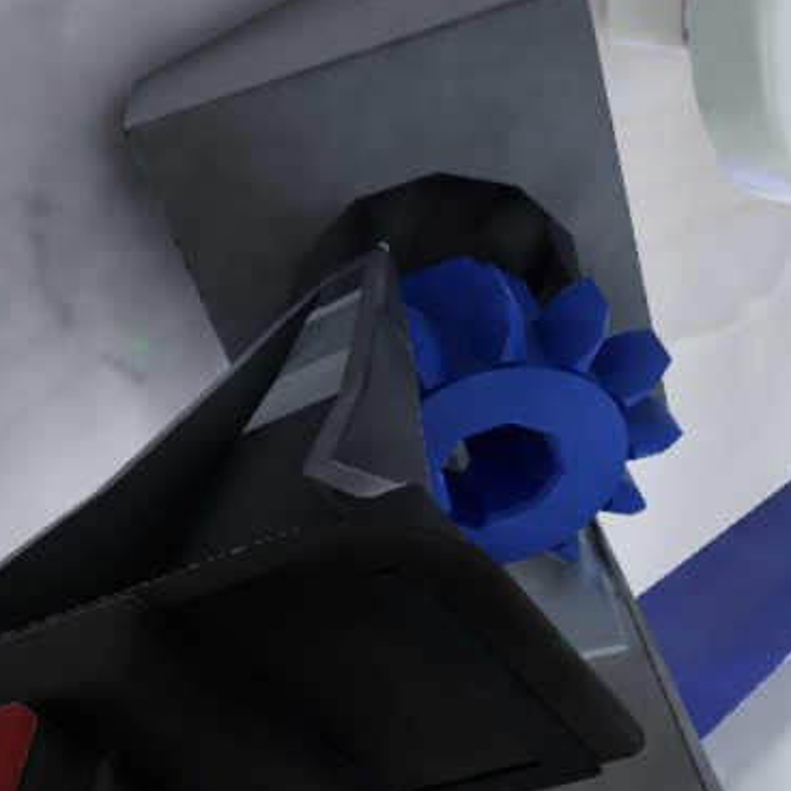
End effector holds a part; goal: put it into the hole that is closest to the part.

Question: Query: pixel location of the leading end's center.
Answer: (448, 335)
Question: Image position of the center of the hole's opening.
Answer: (438, 317)
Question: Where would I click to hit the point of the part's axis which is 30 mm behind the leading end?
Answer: (500, 474)
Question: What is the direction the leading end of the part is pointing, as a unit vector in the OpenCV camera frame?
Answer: [-0.20, -0.54, 0.82]
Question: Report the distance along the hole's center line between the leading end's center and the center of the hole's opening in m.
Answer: 0.0020 m
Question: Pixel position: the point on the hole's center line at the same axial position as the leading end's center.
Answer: (440, 323)
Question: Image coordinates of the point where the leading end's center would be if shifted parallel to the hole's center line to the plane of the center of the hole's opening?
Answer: (446, 329)
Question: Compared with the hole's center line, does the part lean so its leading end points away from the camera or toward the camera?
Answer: toward
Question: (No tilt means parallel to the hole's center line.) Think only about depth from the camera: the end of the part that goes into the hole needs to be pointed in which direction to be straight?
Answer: Away from the camera
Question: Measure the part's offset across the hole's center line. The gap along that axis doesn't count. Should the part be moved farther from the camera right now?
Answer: No
